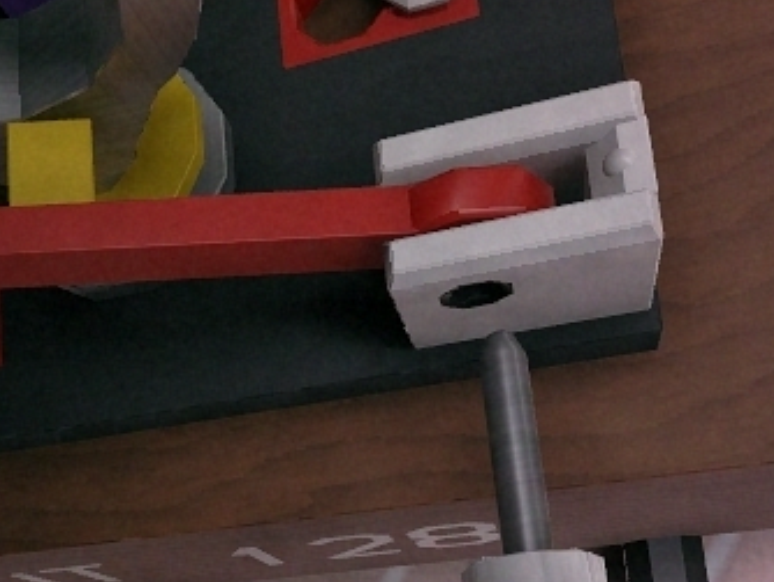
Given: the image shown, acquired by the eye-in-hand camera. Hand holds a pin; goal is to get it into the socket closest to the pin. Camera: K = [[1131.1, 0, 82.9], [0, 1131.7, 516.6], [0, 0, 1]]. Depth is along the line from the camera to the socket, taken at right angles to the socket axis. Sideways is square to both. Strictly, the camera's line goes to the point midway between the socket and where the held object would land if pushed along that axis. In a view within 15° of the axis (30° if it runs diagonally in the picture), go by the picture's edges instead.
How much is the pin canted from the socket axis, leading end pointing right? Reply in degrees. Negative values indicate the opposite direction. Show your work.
Leading end at (498, 333)
20 mm back along its center line: (522, 507)
If it were straight, that would be at (520, 510)
The difference has a component of 2.0 px right
At about 10.01 px/mm, that's 2.0 / 10.01 = 0.2 mm
Its tail end leans asin(0.2 / 20) = 1° that way, so its leading end points left
Answer: -1

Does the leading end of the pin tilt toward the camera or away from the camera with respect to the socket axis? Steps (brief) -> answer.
Leading end at (498, 333)
20 mm back along its center line: (522, 507)
If it were straight, that would be at (520, 510)
The difference has a component of 2.2 px toward the camera
At about 1.56 px/mm, that's 2.2 / 1.56 = 1.4 mm
Its tail end leans asin(1.4 / 20) = 4° that way, so its leading end points away from the camera
Answer: away

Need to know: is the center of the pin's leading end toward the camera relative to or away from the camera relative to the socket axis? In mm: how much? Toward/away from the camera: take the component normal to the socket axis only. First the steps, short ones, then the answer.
Leading end at (498, 333), socket at (475, 294)
Gap along the axis ≈ 6.0 mm
Pushed straight in, it lands at (492, 282)
Its miss has a component of 8.6 px toward the camera
Scale that way ≈ 3.06 px/mm
Offset = 8.6 / 3.06 = 2.8 mm
Answer: toward, 2.8 mm

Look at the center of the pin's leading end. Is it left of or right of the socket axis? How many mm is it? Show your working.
Leading end at (498, 333), socket at (475, 294)
Gap along the axis ≈ 6.0 mm
Pushed straight in, it lands at (492, 282)
Its miss has a component of 18.2 px right
Scale that way ≈ 9.43 px/mm
Offset = 18.2 / 9.43 = 1.9 mm
Answer: right, 1.9 mm
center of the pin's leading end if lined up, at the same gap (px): (481, 344)
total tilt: 4°
